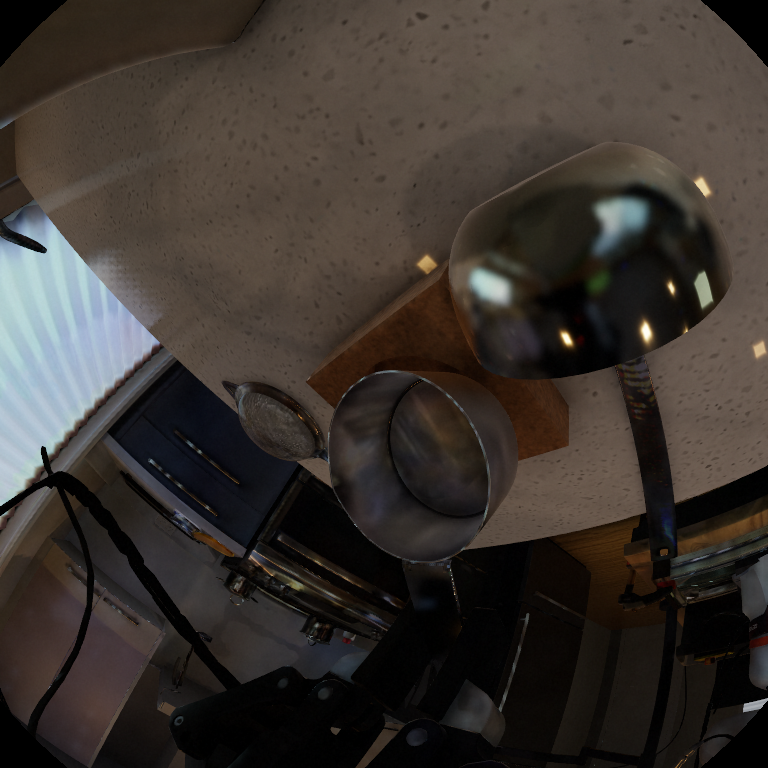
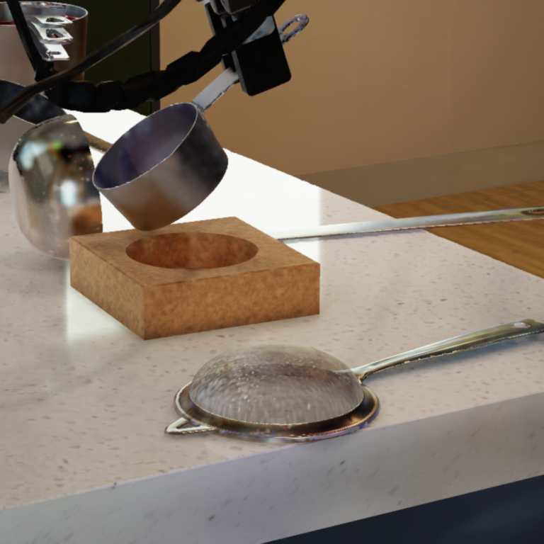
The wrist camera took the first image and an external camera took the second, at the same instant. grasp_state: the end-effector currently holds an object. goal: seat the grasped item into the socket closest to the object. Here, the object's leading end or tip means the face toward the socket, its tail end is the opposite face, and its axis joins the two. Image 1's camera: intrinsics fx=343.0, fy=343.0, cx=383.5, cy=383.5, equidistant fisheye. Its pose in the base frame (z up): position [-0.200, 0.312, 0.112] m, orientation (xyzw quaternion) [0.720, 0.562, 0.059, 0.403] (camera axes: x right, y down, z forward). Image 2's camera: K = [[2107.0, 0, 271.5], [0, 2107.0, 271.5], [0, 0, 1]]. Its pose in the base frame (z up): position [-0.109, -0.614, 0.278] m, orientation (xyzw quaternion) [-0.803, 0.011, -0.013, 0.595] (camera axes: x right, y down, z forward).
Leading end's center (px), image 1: [446, 448]
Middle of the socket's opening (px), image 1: [424, 413]
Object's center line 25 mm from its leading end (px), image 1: [400, 470]
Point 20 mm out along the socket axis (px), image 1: [408, 452]
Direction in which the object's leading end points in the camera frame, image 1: [0.65, -0.09, 0.75]
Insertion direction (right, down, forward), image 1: [0.37, -0.65, 0.67]
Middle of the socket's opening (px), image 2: [192, 250]
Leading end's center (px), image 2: [181, 192]
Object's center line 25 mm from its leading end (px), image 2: [147, 149]
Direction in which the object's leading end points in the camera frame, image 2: [0.56, 0.72, 0.42]
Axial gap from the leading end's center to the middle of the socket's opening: 2.15 cm
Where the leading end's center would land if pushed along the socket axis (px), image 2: [181, 239]
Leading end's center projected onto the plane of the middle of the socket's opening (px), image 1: [461, 404]
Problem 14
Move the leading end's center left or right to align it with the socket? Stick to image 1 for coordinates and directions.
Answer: Left
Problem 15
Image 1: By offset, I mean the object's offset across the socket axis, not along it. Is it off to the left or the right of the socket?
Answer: right
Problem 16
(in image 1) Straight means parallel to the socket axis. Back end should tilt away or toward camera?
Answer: away
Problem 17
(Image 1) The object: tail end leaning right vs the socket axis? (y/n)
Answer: No
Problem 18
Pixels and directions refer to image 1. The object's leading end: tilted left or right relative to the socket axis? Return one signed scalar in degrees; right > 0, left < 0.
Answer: 26
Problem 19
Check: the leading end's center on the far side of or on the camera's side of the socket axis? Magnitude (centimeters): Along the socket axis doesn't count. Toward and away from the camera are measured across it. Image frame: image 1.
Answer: Camera's side, 1.22 cm
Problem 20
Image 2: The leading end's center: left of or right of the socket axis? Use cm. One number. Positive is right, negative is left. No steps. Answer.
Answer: -0.46
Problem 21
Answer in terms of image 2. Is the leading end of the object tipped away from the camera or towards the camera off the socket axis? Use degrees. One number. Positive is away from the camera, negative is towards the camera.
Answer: 12
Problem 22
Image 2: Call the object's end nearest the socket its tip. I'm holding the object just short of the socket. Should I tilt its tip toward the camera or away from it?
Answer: Toward the camera.
